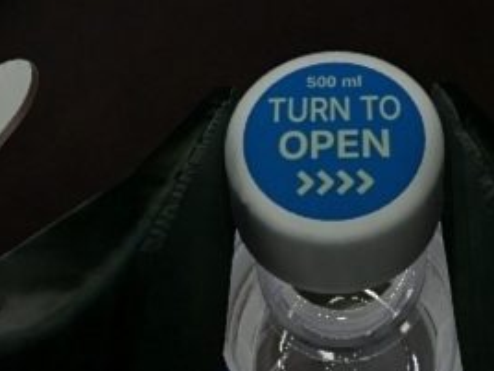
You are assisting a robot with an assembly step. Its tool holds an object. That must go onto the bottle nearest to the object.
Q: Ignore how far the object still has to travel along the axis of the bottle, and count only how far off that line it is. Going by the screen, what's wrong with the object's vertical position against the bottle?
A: It's high
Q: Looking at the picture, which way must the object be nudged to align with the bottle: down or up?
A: Down
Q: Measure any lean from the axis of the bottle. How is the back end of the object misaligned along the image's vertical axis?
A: Tilted up
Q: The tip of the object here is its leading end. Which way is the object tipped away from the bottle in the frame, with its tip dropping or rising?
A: dropping
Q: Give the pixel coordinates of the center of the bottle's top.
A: (340, 240)
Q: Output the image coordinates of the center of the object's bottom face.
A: (337, 191)
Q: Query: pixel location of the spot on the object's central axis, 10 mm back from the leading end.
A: (335, 155)
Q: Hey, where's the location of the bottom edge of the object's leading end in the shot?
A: (335, 295)
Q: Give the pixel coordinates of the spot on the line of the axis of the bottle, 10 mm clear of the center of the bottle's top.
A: (340, 225)
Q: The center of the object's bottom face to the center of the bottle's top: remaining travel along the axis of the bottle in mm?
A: Unclear when looking along the axis: roughly 17 to 34 mm. A look from the side would help.
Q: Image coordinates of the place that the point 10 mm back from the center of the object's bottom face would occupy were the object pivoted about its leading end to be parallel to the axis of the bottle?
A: (336, 171)
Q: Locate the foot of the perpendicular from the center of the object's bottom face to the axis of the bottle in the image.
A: (338, 206)
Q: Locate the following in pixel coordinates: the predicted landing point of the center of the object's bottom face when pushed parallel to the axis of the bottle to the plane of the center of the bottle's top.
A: (339, 226)
